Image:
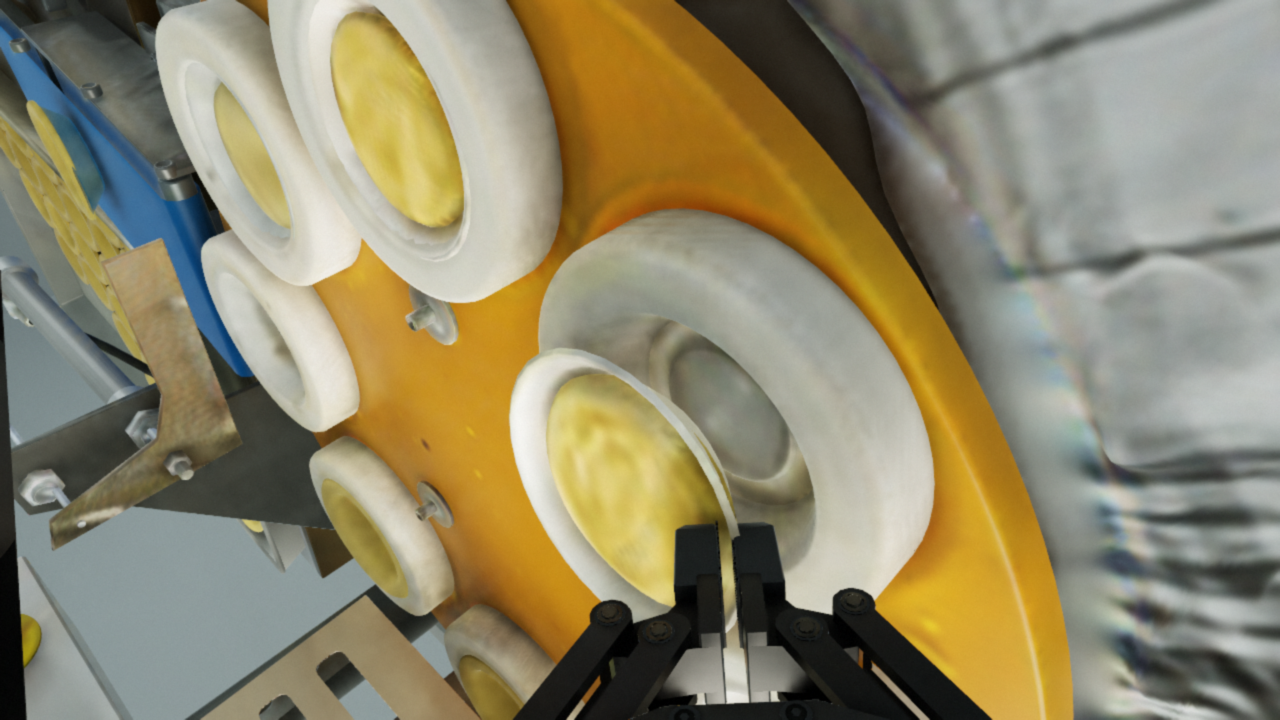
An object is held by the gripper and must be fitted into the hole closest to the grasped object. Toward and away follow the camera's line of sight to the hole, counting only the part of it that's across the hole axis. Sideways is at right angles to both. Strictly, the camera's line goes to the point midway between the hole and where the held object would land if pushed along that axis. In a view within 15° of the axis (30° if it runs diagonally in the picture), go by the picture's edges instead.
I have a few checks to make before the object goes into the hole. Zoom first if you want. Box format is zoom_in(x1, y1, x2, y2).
zoom_in(510, 230, 960, 680)
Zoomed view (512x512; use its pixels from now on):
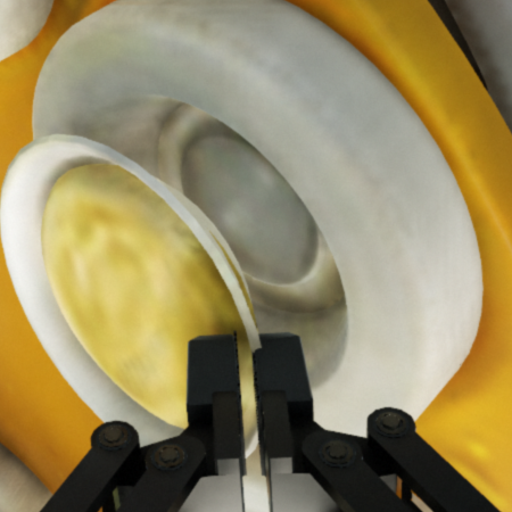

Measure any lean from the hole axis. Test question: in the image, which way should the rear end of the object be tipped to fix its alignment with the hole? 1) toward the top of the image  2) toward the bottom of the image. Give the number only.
2

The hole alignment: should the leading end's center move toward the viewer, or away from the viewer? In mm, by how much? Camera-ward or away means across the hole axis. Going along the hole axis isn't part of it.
9.4 mm toward

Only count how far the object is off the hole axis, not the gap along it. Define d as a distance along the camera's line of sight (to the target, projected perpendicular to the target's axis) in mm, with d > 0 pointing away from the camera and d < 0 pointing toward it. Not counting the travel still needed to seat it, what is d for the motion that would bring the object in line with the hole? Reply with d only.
-9.4

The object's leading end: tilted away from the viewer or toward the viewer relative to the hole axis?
Away

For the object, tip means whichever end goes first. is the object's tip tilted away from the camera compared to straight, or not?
yes

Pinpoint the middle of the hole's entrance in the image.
[201, 251]

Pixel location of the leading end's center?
[167, 275]

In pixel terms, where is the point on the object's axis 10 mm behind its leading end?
[133, 298]

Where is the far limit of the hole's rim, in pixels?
[137, 301]

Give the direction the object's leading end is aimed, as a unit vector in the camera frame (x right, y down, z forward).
[0.70, -0.39, 0.60]

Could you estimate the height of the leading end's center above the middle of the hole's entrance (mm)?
4.4

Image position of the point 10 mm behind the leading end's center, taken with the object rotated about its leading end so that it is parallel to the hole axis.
[133, 301]

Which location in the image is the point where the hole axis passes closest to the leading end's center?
[187, 262]

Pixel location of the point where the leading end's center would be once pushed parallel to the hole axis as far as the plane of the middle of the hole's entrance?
[181, 264]
